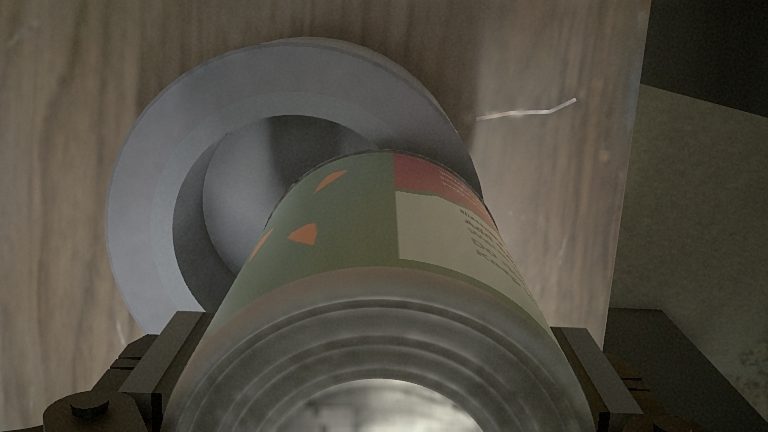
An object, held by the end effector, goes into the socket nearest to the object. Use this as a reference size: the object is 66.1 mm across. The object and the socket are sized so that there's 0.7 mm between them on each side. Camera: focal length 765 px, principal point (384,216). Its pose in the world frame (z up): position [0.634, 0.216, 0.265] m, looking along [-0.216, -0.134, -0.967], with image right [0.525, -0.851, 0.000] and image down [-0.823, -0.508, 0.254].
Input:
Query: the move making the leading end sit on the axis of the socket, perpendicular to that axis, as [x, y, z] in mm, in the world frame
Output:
[-6.0, 23.8, 0.0]
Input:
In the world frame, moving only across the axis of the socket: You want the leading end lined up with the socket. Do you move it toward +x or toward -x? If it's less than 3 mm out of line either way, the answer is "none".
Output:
-x
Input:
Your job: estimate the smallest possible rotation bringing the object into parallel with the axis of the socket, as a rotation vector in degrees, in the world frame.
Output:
[0, 0, 0]
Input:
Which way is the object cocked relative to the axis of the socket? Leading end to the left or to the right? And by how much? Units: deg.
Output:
0°
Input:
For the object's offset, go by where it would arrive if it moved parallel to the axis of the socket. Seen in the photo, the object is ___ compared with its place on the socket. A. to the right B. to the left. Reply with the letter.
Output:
A
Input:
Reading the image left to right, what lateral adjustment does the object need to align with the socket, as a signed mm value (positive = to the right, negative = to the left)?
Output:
-24 mm
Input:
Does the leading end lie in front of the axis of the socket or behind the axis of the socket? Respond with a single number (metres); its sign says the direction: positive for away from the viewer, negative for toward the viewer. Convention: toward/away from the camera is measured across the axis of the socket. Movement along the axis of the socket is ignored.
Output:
0.003
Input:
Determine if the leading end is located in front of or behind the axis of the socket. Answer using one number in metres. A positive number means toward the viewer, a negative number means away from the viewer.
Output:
-0.003
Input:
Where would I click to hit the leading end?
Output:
(381,269)
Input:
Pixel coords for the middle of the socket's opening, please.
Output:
(295,237)
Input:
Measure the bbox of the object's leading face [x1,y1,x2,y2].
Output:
[259, 149, 503, 380]
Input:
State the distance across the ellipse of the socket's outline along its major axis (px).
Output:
247
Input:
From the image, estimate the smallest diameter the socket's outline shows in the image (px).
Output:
234
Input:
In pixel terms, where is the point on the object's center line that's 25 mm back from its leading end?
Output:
(380,302)
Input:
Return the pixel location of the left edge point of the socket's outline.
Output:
(173,214)
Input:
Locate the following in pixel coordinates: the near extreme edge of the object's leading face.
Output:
(405,150)
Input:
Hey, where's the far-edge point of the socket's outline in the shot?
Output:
(276,349)
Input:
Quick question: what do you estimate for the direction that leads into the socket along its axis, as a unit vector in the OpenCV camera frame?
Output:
[0.00, -0.25, 0.97]
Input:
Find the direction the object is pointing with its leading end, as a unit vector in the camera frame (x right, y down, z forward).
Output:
[0.00, -0.25, 0.97]
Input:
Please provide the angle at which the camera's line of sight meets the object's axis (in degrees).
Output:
18
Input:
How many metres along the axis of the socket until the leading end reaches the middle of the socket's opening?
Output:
0.005 m
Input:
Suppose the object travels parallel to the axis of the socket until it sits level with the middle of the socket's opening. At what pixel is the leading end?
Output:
(381,263)
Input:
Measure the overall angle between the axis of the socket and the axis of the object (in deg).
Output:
0
